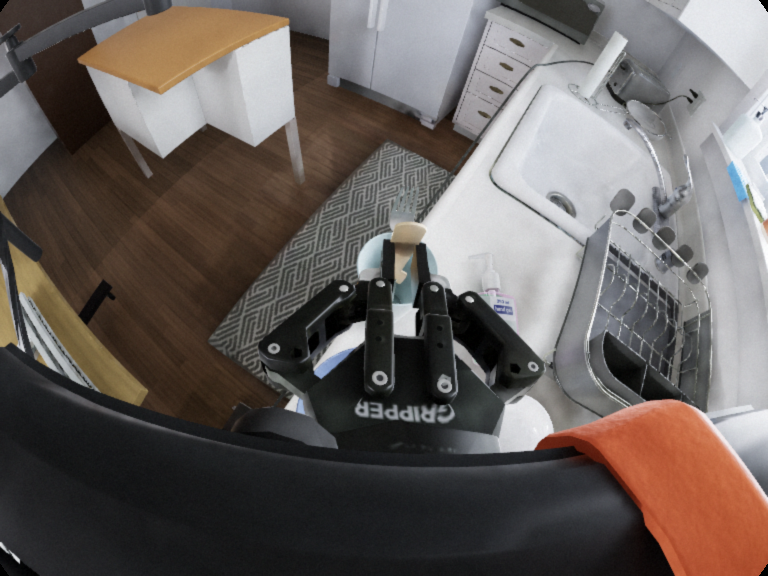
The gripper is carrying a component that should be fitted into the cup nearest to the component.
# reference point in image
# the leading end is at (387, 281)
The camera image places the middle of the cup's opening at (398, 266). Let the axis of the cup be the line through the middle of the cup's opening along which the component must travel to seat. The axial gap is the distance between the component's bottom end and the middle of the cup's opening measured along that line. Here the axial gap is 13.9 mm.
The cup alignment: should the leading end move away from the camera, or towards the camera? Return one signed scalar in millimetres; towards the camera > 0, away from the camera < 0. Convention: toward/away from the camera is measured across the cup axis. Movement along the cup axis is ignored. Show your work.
Leading end at (387, 281), cup at (398, 266)
Gap along the axis ≈ 13.9 mm
Pushed straight in, it lands at (385, 287)
Its miss has a component of 23.8 px towards the camera
Scale that way ≈ 0.85 px/mm
Offset = 23.8 / 0.85 = 28.0 mm
Answer: -28.0
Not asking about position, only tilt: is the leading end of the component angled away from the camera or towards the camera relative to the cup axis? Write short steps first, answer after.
If it were straight, the component would be seen about 26° from end-on
It's seen about 12° from end-on
Its tail end leans 26 - 12 = 14° towards the camera, so its leading end points away from the camera
Answer: away
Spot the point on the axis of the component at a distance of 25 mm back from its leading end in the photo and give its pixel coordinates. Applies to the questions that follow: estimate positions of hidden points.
(389, 276)
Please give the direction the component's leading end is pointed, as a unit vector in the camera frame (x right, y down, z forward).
[-0.07, 0.17, 0.98]
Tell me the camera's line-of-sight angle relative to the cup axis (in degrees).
29
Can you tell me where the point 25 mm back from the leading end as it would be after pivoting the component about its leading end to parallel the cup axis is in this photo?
(390, 270)
